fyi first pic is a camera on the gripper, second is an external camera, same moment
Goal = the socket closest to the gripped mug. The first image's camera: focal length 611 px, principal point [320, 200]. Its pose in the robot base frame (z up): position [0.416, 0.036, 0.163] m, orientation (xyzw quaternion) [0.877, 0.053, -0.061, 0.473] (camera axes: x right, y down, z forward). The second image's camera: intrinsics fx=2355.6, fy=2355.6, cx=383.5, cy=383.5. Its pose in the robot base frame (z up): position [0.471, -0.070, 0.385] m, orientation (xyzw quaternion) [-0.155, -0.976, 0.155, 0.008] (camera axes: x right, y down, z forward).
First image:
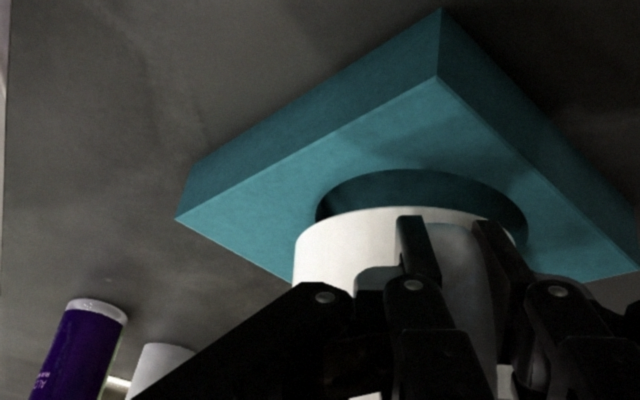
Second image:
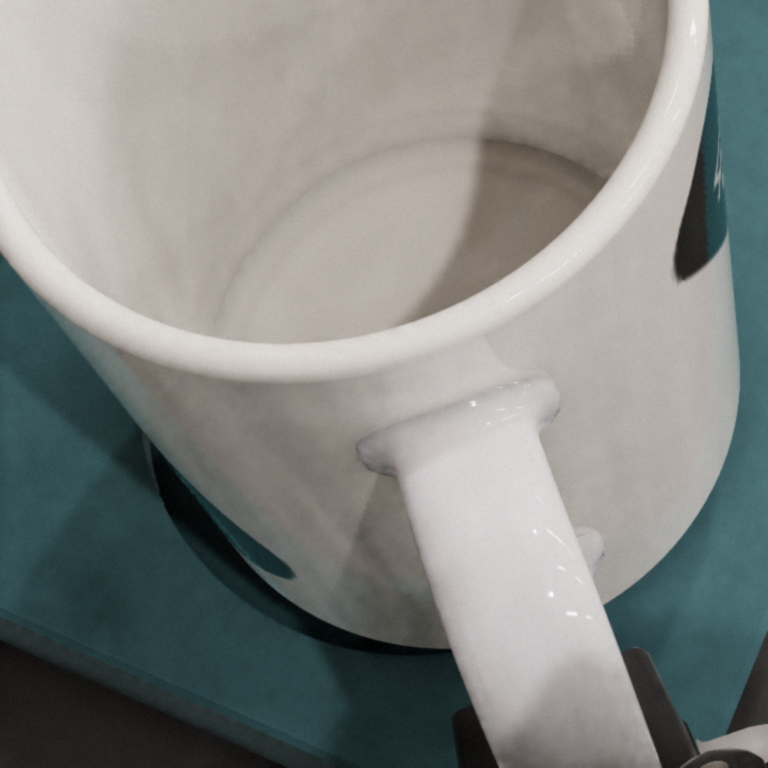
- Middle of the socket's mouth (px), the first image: [418, 232]
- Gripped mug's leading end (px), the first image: [402, 250]
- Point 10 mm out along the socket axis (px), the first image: [416, 253]
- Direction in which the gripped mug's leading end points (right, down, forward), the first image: [0.04, -0.90, 0.43]
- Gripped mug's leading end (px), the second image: [459, 383]
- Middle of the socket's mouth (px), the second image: [410, 386]
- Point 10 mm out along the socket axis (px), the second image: [409, 366]
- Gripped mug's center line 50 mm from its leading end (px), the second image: [400, 238]
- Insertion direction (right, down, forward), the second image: [0.03, 0.31, 0.95]
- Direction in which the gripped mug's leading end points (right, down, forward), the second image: [0.19, 0.39, 0.90]
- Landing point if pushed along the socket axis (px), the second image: [460, 408]
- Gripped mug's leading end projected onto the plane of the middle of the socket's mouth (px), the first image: [405, 222]

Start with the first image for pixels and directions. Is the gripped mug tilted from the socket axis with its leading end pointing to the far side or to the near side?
Near side

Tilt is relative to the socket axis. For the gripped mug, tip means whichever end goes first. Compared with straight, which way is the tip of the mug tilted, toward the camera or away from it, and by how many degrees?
Toward the camera, 9°

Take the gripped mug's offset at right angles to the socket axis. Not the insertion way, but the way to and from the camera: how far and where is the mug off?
7 mm too close to the camera

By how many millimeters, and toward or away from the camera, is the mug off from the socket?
7 mm toward the camera.

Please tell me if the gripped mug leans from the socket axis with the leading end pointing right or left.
Left

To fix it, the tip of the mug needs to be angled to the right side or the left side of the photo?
It needs to be angled to the right side.
